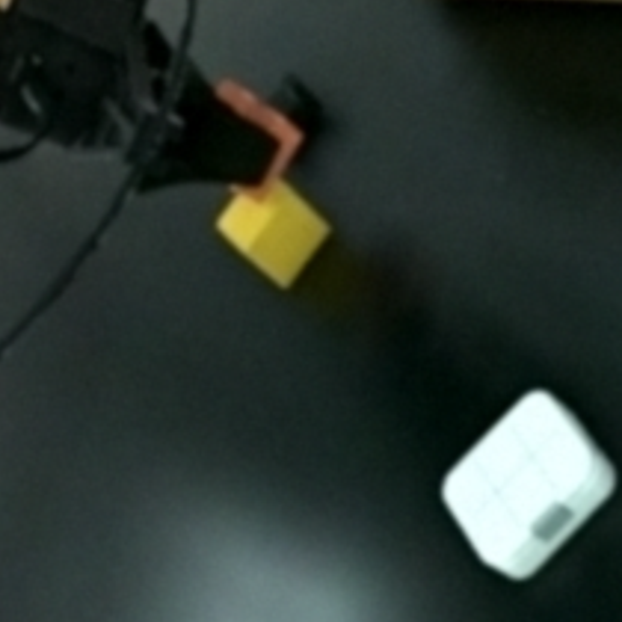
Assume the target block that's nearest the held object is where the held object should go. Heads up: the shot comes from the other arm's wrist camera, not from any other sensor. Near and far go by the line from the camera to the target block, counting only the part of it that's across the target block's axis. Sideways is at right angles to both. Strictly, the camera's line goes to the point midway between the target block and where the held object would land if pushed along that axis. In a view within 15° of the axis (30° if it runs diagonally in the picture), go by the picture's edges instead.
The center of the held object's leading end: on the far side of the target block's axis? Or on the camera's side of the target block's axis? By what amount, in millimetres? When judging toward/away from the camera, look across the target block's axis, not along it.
Can't tell exactly from this view: probably between 7 mm to the camera's side and 5 mm to the far side. I'd look again from closer, or from another side.
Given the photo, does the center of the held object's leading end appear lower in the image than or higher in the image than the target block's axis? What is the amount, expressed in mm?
Higher, 20 mm
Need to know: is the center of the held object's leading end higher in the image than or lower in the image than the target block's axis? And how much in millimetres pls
Higher, 20 mm
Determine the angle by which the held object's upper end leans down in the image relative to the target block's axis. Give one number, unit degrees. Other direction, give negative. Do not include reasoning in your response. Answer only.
11
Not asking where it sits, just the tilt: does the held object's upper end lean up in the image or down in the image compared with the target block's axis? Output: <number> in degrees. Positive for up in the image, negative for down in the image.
-11
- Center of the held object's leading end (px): (267, 158)
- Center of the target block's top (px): (253, 207)
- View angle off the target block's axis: 58°
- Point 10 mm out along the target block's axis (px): (239, 194)
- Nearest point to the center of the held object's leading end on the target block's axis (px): (237, 192)
